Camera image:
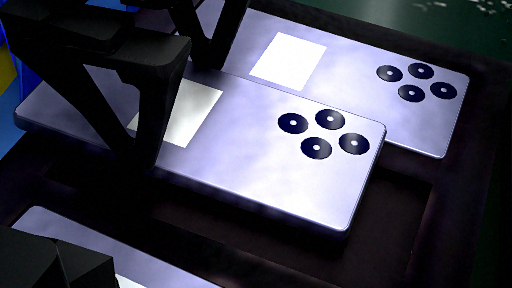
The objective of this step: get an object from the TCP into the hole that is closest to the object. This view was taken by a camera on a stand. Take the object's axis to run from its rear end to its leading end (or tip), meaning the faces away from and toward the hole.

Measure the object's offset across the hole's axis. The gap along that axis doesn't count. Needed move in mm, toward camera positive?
24.3 mm
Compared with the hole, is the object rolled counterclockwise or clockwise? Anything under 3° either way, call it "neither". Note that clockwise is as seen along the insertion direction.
neither
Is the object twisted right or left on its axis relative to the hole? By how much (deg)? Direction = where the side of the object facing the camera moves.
0.7° right
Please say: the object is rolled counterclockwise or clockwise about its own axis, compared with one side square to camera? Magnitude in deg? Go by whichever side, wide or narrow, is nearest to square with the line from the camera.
20.5° clockwise
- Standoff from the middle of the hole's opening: 5.2 mm
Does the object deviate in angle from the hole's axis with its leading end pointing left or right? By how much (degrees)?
0.5° left
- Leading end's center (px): [203, 132]
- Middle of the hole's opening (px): [243, 180]
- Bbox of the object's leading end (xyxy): [10, 41, 385, 246]
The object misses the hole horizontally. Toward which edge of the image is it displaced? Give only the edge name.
left
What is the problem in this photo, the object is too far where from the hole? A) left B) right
A
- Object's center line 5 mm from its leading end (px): [204, 124]
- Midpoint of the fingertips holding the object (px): [176, 113]
